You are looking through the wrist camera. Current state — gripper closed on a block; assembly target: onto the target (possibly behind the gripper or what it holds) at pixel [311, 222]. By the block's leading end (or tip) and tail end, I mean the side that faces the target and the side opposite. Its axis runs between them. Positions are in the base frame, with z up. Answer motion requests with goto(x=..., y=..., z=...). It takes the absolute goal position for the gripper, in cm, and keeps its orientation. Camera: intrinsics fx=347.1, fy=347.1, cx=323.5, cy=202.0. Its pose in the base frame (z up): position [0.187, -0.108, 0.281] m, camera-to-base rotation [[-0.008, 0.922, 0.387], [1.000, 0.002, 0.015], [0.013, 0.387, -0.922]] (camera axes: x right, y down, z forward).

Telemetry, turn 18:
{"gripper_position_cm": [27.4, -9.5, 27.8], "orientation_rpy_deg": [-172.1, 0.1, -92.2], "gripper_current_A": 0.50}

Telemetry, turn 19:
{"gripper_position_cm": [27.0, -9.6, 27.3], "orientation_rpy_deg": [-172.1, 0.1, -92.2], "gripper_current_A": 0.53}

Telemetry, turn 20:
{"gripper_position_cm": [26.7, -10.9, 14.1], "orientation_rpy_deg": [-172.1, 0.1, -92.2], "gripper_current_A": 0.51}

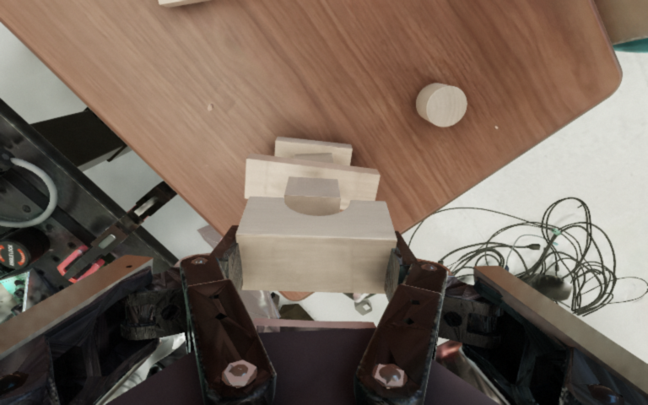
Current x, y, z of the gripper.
[26.7, -10.9, 14.1]
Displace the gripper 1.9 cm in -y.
goto(x=26.7, y=-12.8, z=14.1)
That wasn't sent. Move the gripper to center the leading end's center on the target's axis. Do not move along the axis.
goto(x=27.5, y=-11.2, z=14.1)
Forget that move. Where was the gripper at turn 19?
[27.0, -9.6, 27.3]
